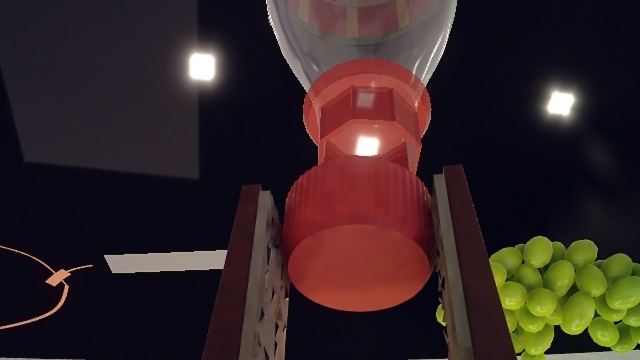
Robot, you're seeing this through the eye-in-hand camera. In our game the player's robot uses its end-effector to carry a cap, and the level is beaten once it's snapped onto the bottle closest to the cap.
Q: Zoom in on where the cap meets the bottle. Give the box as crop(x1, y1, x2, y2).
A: crop(170, 0, 490, 320)
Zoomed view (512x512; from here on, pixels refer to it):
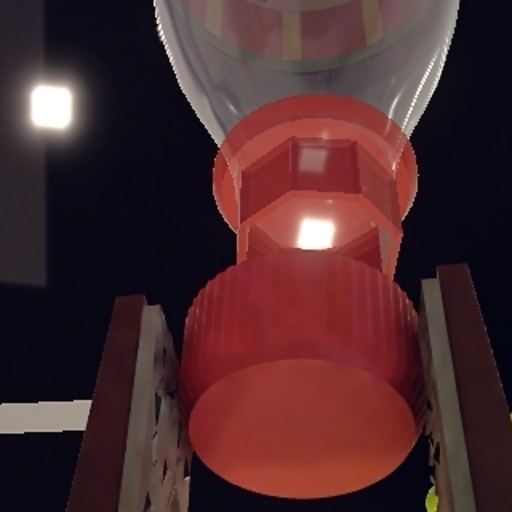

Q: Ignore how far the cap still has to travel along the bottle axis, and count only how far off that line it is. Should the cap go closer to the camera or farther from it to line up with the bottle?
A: Farther

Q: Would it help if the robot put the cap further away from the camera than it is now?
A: Yes

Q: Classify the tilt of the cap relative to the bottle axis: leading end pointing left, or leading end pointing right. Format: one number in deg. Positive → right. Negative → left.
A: 1

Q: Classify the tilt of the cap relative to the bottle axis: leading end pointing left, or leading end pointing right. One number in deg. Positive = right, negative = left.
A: 1

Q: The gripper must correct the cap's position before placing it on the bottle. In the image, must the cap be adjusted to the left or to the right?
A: To the right
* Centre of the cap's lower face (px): x=301, y=335
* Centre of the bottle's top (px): x=317, y=253
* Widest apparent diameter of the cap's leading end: 234 px
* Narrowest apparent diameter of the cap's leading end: 158 px
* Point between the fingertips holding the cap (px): x=299, y=351
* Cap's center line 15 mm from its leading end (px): x=301, y=427
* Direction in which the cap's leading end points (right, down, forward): [0.04, -0.70, 0.71]
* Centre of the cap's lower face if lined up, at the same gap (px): x=321, y=353
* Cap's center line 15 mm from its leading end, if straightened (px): x=303, y=426
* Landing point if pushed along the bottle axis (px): x=299, y=236
